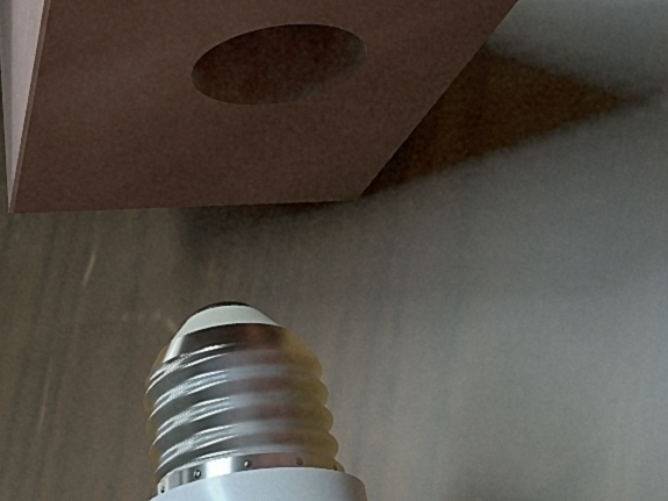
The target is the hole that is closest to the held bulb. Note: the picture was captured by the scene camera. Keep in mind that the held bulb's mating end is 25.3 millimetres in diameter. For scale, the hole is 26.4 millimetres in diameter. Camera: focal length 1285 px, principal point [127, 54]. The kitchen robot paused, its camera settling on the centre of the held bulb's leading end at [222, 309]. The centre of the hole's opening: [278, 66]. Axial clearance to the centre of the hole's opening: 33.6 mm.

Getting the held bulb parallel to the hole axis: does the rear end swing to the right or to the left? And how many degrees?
Left, 1°
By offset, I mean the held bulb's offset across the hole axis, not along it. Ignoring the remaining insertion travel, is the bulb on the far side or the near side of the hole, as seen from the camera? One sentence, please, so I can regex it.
It is on the far side.
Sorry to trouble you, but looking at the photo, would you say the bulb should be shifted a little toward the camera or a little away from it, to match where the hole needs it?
toward
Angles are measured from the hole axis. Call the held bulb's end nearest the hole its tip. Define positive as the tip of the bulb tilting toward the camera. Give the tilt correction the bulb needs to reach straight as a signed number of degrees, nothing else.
8
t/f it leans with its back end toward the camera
true
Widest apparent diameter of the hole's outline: 178 px
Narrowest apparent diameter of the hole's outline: 76 px
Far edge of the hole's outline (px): [281, 102]
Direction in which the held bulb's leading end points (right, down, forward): [-0.10, -0.81, 0.58]
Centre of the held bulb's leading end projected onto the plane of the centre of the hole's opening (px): [194, 98]
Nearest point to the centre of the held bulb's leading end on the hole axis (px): [314, 283]
